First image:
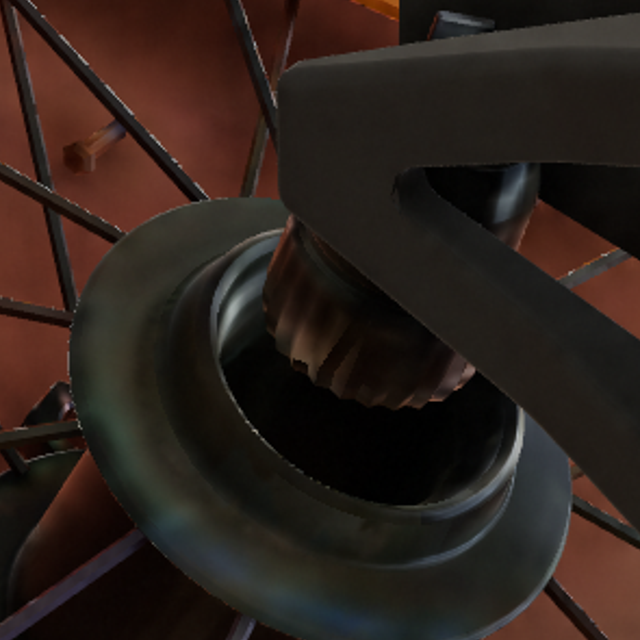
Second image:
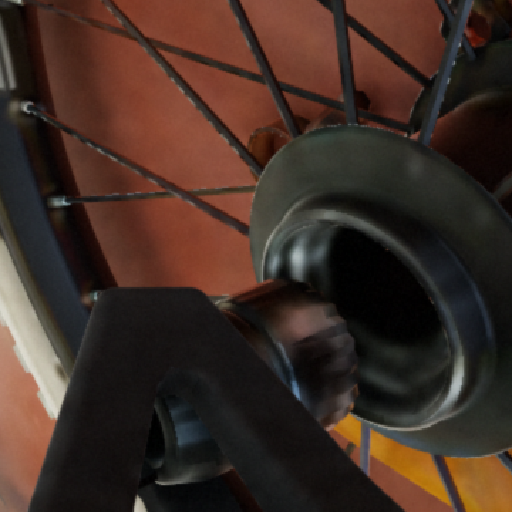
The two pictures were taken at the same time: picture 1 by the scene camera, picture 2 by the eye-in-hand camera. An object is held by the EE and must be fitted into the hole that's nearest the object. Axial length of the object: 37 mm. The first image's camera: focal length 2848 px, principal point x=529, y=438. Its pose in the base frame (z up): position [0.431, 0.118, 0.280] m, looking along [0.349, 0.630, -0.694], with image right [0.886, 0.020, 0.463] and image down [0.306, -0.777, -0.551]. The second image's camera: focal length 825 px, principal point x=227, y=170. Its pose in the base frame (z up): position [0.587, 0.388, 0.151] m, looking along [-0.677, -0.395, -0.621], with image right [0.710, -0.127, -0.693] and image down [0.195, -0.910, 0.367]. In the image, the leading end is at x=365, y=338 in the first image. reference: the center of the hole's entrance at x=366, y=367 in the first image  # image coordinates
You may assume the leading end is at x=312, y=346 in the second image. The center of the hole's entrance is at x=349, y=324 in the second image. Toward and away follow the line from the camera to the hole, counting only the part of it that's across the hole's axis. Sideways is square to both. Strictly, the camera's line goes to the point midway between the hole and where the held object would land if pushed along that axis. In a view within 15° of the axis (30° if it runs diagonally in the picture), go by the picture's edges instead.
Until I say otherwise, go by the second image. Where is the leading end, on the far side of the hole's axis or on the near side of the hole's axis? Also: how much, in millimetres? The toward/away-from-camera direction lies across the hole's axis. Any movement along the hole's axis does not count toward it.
far side, 3.1 mm
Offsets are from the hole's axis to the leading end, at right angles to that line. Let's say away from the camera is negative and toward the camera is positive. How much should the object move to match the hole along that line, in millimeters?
+3.1 mm
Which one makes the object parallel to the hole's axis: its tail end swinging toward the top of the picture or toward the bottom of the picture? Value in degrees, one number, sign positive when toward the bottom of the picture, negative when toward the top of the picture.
12
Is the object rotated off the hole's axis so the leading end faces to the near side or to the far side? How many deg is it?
0°
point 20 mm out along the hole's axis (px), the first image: x=450, y=254
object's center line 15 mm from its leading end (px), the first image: x=408, y=231
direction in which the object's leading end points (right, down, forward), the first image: [-0.32, 0.69, 0.65]
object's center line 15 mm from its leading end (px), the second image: x=235, y=380
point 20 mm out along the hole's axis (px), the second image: x=264, y=393
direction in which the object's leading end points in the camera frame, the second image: [0.80, -0.21, 0.56]
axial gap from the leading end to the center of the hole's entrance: 6.1 mm
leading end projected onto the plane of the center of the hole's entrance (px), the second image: x=336, y=327
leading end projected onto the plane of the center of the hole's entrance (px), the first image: x=341, y=371
